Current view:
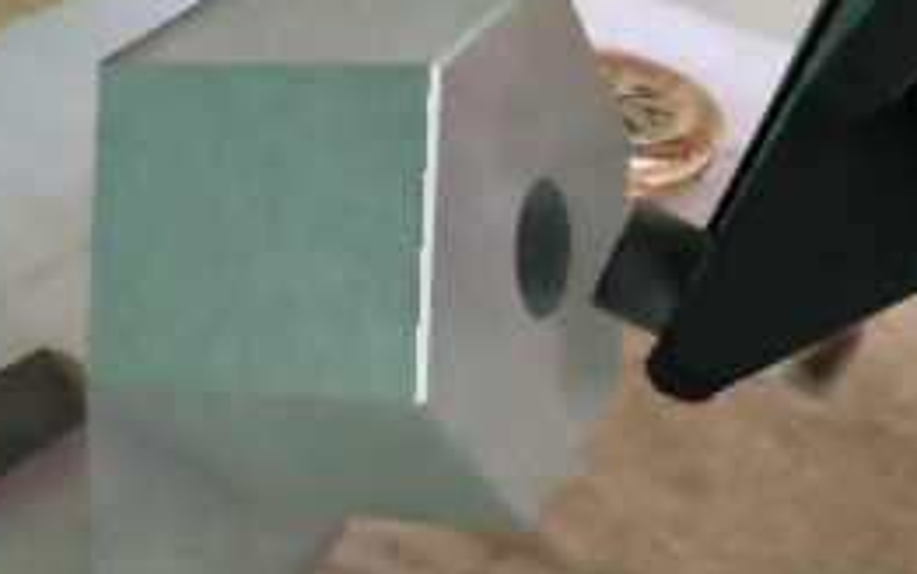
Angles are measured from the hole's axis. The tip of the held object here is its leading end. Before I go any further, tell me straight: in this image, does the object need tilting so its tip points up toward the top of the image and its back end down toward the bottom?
No

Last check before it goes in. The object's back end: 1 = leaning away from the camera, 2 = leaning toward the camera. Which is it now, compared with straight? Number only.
1

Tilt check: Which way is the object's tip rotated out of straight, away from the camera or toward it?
The tip is rotated 21° toward the camera.
